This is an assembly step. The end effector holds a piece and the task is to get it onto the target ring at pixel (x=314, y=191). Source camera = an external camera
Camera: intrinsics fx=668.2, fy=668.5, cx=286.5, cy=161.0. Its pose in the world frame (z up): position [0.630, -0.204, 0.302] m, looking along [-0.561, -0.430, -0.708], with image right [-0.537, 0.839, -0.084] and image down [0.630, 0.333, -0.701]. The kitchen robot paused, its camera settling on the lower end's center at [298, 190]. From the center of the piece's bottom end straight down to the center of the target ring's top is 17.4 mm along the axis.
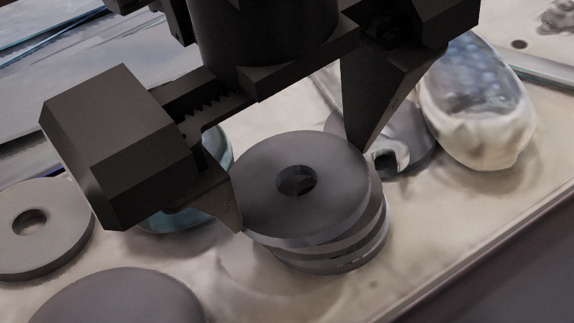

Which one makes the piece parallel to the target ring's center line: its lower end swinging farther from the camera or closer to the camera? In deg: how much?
0 degrees
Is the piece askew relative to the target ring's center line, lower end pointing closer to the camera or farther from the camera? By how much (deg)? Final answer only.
0 degrees
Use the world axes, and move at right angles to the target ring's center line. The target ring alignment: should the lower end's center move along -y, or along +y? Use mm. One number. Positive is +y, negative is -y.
-1.3
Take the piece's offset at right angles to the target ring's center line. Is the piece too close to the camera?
Yes.
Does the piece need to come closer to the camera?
No.
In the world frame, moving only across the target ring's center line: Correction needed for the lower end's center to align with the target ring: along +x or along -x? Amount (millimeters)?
16.5 mm -x
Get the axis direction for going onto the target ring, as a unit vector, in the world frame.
[0.00, 0.00, -1.00]
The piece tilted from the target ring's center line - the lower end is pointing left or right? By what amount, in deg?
4 degrees right
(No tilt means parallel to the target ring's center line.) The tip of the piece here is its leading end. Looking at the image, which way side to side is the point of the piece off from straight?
Right
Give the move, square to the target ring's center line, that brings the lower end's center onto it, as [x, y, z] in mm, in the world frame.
[-16.5, -1.3, 0.0]
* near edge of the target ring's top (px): [320, 245]
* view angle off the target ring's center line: 42 degrees
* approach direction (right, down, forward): [0.08, 0.70, 0.71]
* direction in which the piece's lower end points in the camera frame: [0.15, 0.70, 0.70]
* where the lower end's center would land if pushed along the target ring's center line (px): [300, 212]
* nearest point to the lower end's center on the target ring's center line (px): [312, 168]
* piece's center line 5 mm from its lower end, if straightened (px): [297, 183]
